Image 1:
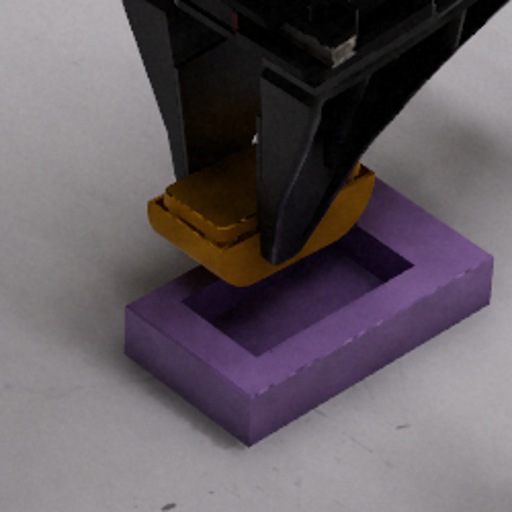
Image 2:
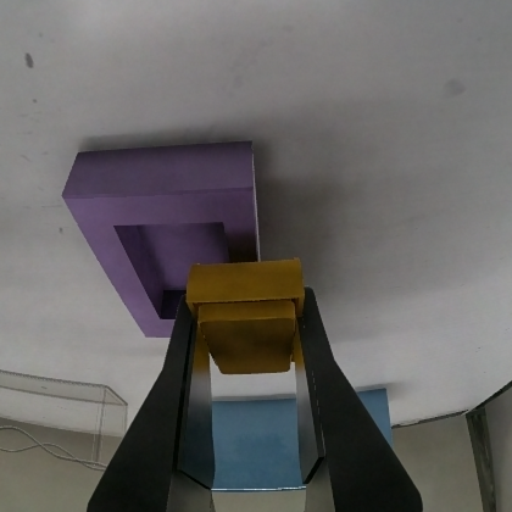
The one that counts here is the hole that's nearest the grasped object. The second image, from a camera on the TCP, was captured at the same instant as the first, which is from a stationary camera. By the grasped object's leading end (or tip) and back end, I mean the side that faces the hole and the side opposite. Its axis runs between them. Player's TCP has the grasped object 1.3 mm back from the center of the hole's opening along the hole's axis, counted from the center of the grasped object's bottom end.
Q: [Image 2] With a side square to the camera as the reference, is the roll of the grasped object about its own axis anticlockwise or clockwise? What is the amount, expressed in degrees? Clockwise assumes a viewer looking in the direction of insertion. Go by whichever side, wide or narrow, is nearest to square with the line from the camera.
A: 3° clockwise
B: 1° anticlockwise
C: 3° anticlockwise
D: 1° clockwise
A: C

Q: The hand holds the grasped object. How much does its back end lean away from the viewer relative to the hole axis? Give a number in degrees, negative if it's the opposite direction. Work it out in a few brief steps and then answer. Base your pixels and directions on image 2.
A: If it were straight, the grasped object would be seen about 61° from end-on
It's seen about 64° from end-on
Its back end leans 64 - 61 = 3° away from the viewer, so its leading end points toward the viewer
Answer: 3

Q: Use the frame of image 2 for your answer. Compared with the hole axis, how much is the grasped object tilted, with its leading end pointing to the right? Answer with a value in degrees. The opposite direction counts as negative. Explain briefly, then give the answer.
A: Leading end at (250, 287)
20 mm back along its center line: (251, 340)
If it were straight, that would be at (250, 339)
The difference has a component of 0.9 px to the right
At about 3.04 px/mm, that's 0.9 / 3.04 = 0.3 mm
Its back end leans asin(0.3 / 20) = 1° that way, so its leading end points to the left
Answer: -1

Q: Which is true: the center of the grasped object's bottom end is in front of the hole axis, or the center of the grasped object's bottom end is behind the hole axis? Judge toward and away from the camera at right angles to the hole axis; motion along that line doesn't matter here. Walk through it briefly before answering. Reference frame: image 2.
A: Image 2: leading end at (250, 287), hole at (185, 280)
Image 1: leading end at (258, 237), hole at (298, 283)
Let g be the gap along the axis, d the offset away from image 2's camera, and s the offset to the right in image 2
s ≈ 22.8 mm
In image 2 it looks 0.8 mm out along the axis: 0.87 g + 0.5 d - 0.04 s = 0.8
In image 1 it looks -12.7 mm across the axis (right is positive): 0.79 d - 0.61 s = -12.7
Solving: g = 1.1 mm, d = 1.5 mm
Answer: behind

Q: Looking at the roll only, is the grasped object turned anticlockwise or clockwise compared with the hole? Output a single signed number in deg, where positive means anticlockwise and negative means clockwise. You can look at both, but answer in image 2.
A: 0

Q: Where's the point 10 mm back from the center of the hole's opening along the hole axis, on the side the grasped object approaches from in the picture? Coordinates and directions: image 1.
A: (299, 257)

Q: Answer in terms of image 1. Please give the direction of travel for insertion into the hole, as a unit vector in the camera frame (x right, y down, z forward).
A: [-0.06, 0.76, 0.65]

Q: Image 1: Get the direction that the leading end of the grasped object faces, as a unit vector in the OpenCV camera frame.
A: [-0.09, 0.79, 0.61]

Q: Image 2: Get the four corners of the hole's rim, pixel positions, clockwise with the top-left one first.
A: (112, 225), (223, 221), (239, 318), (160, 319)

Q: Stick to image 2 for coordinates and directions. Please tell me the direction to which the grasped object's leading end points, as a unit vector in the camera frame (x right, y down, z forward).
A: [0.01, -0.72, 0.69]

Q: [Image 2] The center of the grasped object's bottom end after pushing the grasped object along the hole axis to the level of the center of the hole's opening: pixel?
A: (250, 284)

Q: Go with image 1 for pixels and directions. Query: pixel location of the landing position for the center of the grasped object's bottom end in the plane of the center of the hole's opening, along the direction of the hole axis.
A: (258, 241)
